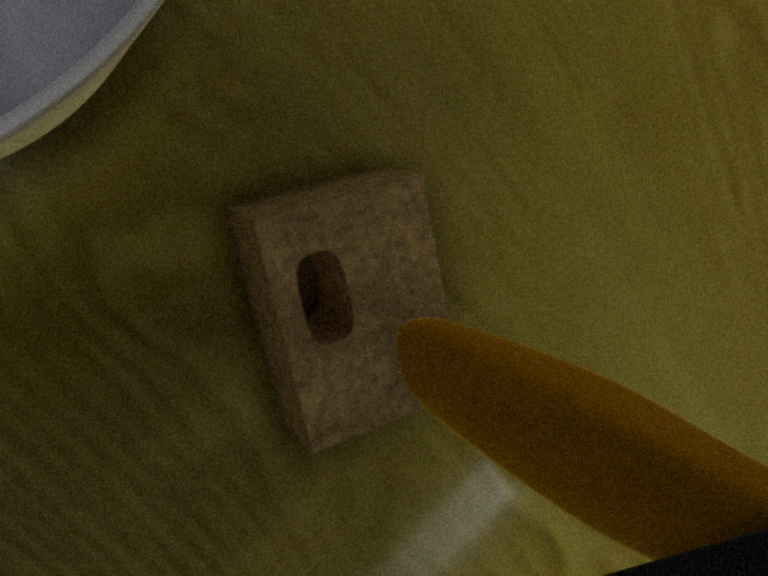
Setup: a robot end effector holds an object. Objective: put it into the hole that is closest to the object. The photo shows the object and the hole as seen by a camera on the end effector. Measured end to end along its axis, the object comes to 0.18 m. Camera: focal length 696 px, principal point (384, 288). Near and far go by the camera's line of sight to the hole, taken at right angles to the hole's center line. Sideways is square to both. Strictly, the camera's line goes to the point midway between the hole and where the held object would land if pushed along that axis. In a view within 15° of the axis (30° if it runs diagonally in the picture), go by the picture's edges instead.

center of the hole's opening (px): (325, 298)
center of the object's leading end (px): (404, 349)
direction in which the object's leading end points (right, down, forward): [-0.55, -0.24, 0.80]
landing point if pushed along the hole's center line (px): (339, 309)
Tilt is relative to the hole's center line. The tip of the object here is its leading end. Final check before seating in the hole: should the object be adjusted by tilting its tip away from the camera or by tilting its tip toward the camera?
It should be adjusted by tilting its tip 10° away from the camera.
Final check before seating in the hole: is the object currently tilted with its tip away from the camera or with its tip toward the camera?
It is tilted with its tip 10° toward the camera.
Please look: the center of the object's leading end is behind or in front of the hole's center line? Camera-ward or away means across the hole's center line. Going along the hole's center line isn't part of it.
behind
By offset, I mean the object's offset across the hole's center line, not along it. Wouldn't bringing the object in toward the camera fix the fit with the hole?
Yes
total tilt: 10 degrees
